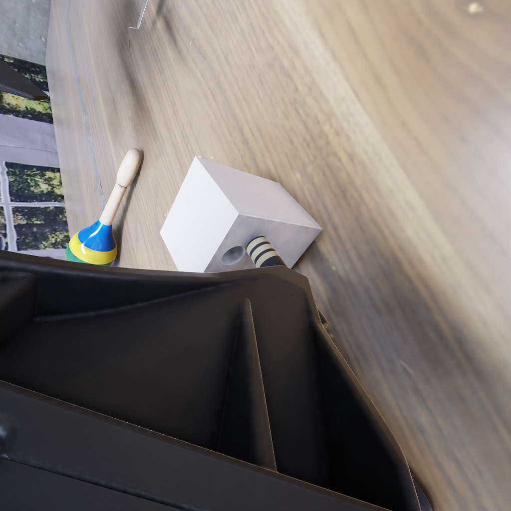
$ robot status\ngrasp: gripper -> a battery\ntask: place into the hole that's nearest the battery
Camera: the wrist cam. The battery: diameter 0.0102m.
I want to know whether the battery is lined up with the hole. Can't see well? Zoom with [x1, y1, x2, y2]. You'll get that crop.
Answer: [220, 180, 330, 290]
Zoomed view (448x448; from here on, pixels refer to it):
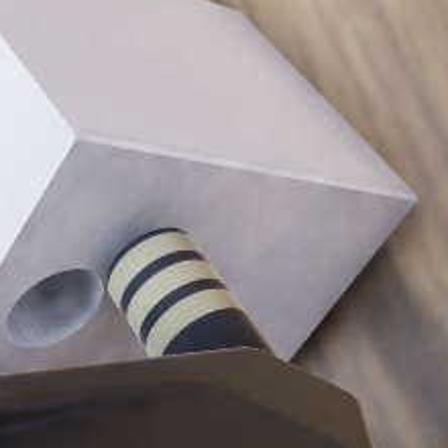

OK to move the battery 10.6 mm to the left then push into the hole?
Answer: Yes. It's already straight, so go ahead.
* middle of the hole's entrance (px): (55, 309)
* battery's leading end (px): (143, 255)
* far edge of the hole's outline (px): (74, 332)
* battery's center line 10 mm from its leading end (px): (190, 324)
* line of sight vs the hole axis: 55.6°
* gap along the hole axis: 1.1 mm
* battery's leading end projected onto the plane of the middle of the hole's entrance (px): (138, 248)
